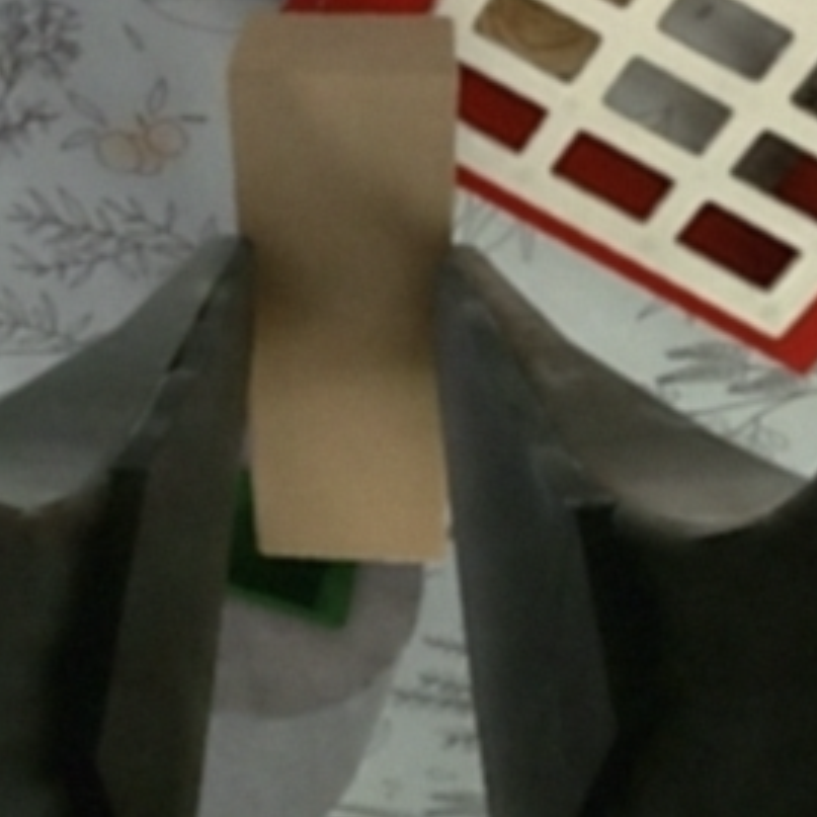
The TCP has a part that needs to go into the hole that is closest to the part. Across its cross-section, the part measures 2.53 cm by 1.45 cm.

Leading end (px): x=354, y=517
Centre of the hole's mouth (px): x=242, y=529
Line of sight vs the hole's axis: 41°
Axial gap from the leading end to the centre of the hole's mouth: 15.6 mm
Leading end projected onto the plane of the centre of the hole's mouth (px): x=327, y=593
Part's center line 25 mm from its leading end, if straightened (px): x=401, y=383
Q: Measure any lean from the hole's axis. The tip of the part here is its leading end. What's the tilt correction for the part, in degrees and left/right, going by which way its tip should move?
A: 15° left
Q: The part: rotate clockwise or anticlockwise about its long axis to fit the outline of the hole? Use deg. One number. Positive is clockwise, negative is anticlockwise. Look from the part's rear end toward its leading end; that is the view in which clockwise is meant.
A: 5
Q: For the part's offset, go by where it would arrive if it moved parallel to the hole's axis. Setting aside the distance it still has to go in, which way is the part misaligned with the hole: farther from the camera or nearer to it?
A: Nearer
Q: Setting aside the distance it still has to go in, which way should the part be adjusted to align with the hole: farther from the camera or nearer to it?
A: Farther
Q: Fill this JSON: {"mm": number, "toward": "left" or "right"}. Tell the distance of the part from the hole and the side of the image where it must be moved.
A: {"mm": 14.7, "toward": "left"}
